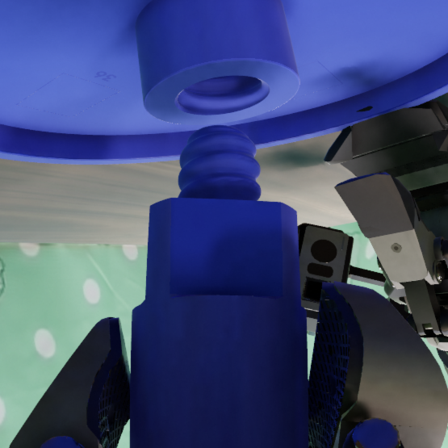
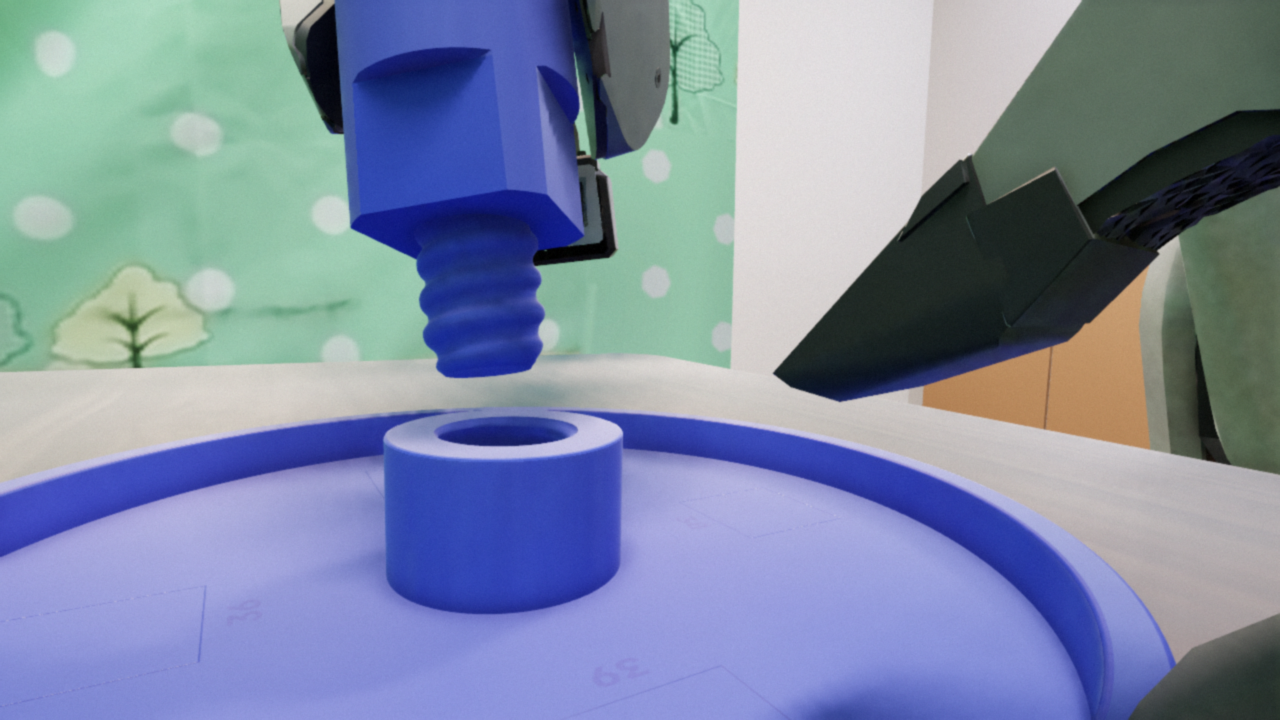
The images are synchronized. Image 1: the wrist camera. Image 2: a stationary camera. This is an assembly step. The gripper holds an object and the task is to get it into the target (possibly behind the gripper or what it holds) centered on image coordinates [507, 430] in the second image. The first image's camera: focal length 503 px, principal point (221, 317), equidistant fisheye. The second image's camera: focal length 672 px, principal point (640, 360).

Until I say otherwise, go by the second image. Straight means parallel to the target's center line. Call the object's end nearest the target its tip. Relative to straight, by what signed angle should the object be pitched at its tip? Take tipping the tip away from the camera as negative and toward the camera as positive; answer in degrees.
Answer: -13°
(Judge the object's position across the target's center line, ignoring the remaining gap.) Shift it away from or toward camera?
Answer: Away
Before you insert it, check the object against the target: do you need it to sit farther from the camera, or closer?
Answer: Farther
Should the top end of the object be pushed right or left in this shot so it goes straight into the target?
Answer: Right.
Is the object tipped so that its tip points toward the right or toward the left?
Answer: Its tip points toward the right.
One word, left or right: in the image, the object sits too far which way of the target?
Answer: left
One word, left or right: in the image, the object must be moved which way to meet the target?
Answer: right
